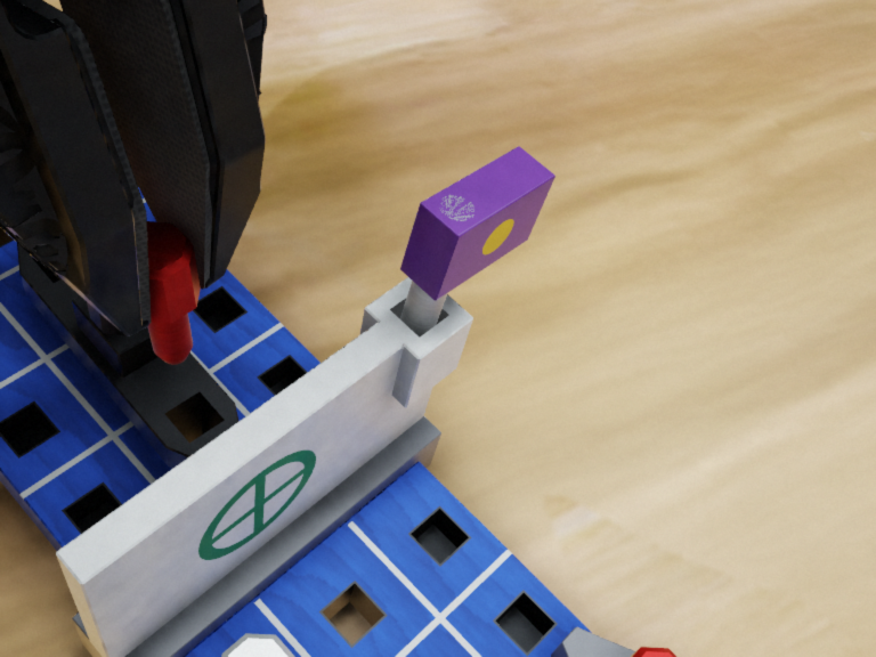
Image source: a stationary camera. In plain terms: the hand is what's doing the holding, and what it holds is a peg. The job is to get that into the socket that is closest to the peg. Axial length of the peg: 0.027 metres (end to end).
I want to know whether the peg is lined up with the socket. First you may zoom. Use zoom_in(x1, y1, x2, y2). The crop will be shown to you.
zoom_in(70, 230, 330, 490)
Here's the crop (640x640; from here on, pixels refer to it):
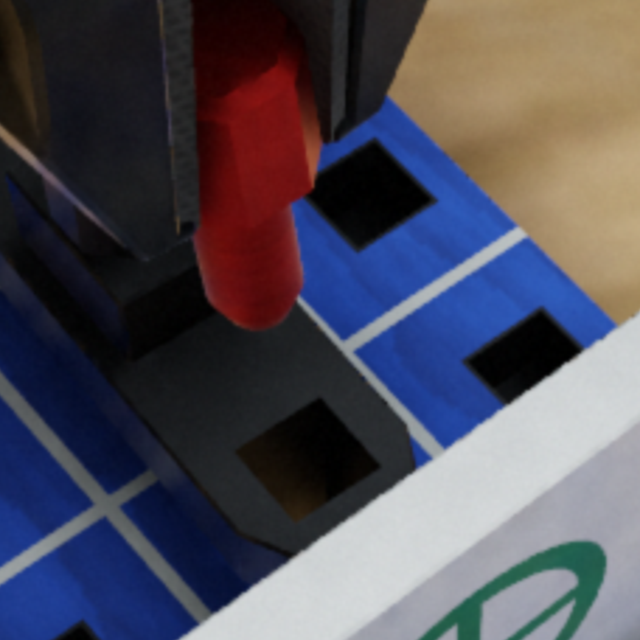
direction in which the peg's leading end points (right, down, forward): [-0.09, 0.60, 0.79]
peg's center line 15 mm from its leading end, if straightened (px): (247, 177)
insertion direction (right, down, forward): [-0.16, 0.56, 0.81]
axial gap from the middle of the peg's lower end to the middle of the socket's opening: 20 mm
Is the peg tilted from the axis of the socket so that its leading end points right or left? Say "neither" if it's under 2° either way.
right
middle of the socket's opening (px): (307, 459)
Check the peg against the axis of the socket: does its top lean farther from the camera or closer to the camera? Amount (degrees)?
4° farther
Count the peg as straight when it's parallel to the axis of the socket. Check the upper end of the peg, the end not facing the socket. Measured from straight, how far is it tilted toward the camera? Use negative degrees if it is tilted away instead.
-4°
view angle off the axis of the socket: 29°
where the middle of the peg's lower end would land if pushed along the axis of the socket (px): (273, 455)
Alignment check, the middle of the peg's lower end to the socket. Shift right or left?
right
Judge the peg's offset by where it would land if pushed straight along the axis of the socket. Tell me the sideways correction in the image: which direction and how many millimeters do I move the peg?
Right, 2 mm
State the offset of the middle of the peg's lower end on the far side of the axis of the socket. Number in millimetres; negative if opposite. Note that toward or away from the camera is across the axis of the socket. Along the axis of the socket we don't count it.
1
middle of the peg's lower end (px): (259, 306)
